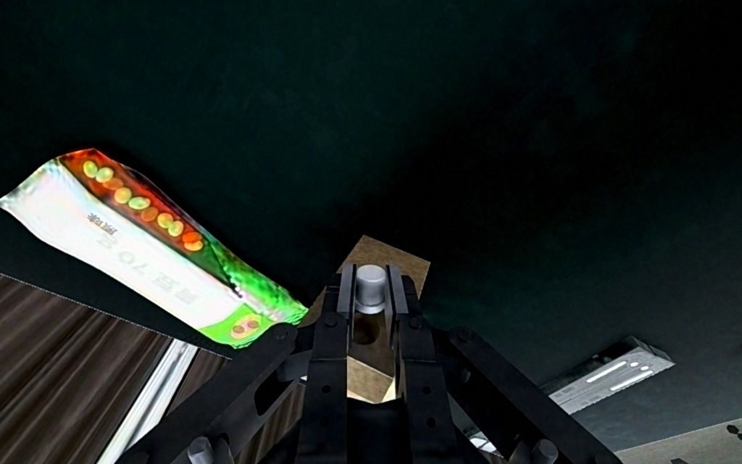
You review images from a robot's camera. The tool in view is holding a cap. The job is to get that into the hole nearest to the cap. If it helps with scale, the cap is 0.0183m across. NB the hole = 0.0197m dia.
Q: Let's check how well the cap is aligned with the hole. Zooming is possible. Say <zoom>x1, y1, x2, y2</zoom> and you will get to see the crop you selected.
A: <zoom>310, 240, 430, 360</zoom>
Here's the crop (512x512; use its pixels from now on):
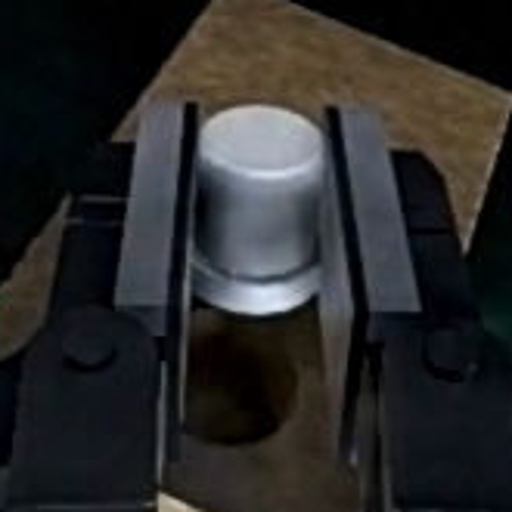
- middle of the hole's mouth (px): (221, 374)
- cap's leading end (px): (251, 264)
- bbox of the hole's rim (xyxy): [142, 309, 298, 446]
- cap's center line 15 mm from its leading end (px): (259, 165)
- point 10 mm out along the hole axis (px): (238, 325)
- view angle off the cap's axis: 51 degrees
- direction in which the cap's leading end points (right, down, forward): [-0.07, 0.90, 0.44]
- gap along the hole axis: 12 mm
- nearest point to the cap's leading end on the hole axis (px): (242, 313)
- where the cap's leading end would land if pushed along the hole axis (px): (230, 325)
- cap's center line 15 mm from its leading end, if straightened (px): (278, 182)

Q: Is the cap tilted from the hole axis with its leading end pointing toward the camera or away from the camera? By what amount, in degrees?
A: toward, 8 degrees

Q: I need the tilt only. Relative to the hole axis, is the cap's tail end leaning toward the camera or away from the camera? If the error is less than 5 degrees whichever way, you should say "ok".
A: away

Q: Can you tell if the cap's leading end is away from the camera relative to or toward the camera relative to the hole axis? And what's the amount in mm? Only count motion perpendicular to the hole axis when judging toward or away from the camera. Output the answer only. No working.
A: away, 8 mm

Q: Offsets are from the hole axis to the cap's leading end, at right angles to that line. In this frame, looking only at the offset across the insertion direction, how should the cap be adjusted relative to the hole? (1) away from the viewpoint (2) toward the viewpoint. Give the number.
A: 2

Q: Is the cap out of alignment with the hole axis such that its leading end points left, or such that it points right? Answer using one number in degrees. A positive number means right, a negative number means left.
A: 11
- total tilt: 13 degrees
